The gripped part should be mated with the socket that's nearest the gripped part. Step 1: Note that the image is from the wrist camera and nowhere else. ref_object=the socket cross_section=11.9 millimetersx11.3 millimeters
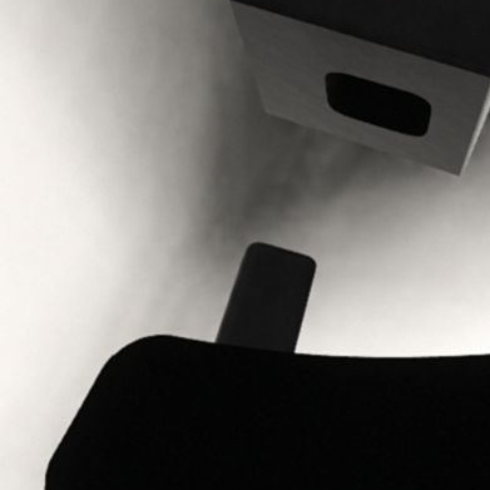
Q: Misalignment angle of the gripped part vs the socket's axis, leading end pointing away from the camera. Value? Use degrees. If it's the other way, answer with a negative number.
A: 8
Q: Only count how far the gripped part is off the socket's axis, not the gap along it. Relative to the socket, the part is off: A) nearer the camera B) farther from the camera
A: B
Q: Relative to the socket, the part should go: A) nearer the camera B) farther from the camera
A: A
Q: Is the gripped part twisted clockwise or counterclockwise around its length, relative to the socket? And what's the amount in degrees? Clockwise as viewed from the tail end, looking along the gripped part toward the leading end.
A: 13 degrees clockwise
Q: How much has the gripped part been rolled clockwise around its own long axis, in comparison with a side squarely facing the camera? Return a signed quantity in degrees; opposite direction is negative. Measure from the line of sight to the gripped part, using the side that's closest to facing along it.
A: 4
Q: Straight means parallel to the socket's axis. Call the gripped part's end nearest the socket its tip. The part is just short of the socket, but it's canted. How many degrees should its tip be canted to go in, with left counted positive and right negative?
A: -6°
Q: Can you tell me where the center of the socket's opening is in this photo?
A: (377, 105)
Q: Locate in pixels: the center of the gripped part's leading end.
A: (279, 258)
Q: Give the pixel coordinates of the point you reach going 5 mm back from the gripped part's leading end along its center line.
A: (267, 298)
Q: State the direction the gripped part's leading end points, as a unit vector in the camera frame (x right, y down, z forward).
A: [0.29, -0.95, 0.11]
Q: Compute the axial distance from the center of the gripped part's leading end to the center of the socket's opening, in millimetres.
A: 17
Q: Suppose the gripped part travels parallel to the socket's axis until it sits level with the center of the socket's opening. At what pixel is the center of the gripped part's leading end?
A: (335, 121)
